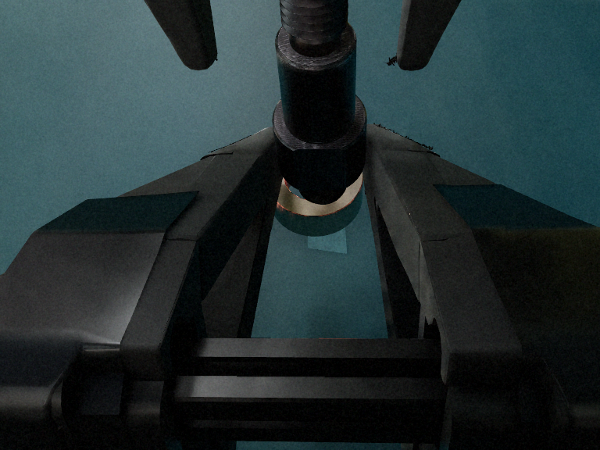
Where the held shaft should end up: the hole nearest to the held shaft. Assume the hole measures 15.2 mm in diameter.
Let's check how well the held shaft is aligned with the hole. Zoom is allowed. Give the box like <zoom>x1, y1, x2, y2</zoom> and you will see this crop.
<zoom>200, 0, 450, 250</zoom>
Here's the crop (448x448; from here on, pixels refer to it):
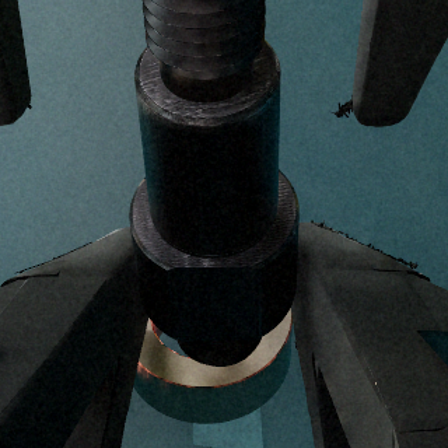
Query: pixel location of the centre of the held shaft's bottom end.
(218, 335)
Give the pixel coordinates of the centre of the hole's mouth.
(205, 313)
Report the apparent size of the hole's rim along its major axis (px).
107
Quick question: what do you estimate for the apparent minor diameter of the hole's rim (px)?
88
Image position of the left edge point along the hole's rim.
(151, 316)
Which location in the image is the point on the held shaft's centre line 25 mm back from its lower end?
(212, 217)
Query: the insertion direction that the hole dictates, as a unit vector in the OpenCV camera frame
[0.05, 0.51, 0.86]
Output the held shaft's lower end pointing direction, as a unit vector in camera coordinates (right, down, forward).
[0.05, 0.51, 0.86]
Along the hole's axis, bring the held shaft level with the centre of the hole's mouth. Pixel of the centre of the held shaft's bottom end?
(219, 356)
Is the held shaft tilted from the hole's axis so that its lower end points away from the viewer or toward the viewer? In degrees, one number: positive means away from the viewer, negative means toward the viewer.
0
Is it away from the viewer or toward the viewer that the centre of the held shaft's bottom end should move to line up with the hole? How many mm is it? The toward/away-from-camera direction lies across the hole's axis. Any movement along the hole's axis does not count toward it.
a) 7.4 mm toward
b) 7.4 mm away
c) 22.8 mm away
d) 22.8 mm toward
b
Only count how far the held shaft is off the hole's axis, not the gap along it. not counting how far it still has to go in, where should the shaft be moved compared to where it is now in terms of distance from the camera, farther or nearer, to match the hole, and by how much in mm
farther, 7.4 mm
